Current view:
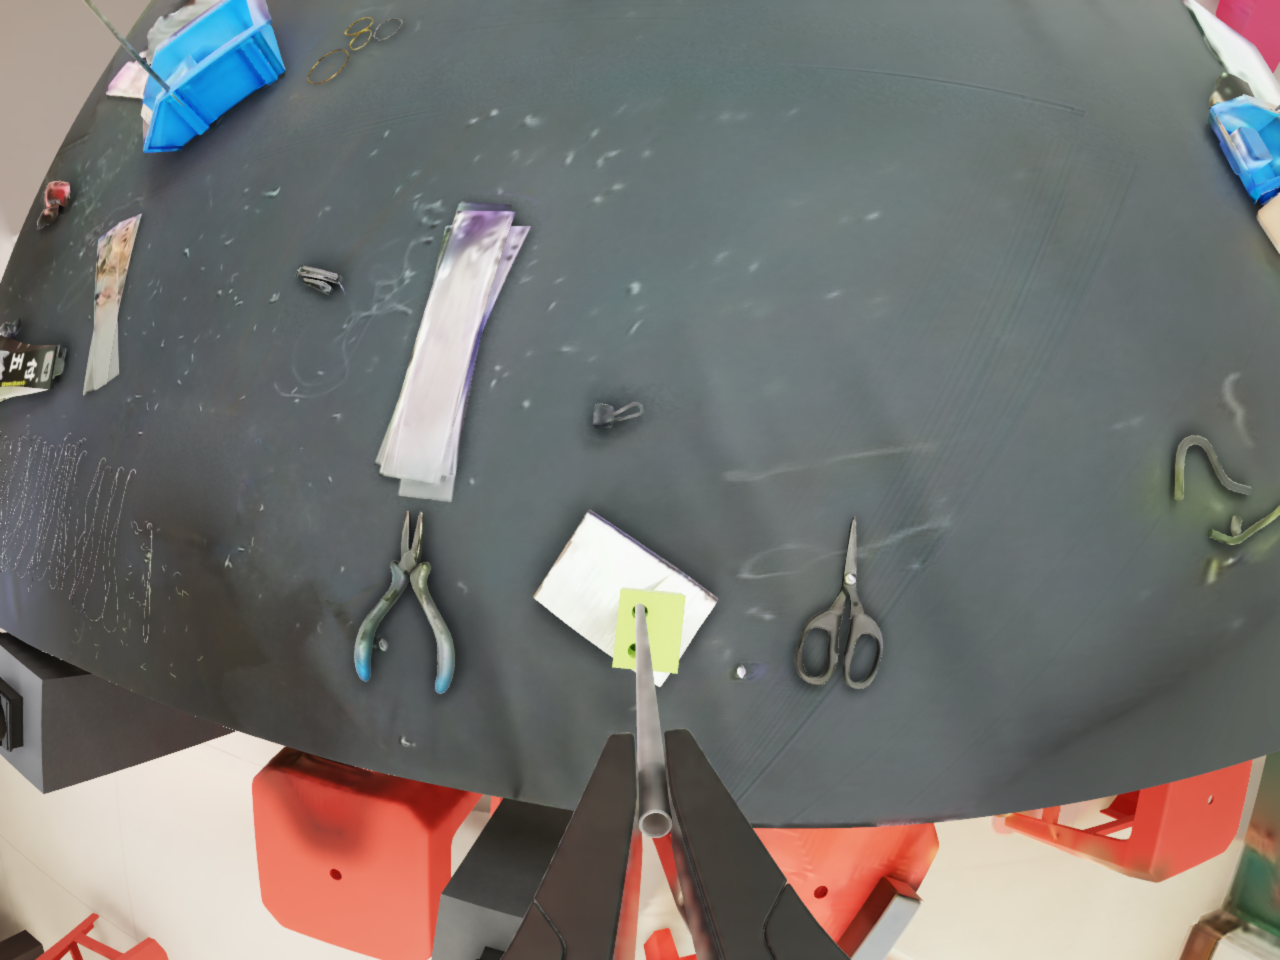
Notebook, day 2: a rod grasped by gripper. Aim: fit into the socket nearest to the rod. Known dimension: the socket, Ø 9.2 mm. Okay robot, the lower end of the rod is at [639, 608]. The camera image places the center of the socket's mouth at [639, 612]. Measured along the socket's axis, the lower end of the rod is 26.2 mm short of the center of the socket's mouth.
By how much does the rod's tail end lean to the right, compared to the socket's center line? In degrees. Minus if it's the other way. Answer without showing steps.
1
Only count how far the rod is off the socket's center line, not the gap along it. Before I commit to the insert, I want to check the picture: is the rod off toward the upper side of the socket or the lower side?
It's off toward the upper side in the picture.
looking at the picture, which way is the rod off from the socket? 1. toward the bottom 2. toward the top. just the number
2
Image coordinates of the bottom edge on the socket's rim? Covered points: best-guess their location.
[639, 620]
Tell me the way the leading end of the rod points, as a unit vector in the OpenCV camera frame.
[-0.01, 0.07, 1.00]
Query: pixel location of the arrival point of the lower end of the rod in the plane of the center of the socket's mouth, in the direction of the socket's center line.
[640, 605]
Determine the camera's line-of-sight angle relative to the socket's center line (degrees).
4
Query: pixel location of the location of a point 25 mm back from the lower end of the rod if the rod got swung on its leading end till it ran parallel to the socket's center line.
[639, 611]
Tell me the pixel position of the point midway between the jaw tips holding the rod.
[645, 748]
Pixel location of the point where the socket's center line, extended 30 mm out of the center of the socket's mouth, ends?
[639, 616]
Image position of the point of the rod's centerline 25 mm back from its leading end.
[640, 615]
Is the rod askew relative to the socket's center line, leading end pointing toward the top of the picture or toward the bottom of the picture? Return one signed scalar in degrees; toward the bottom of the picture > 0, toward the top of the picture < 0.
-5
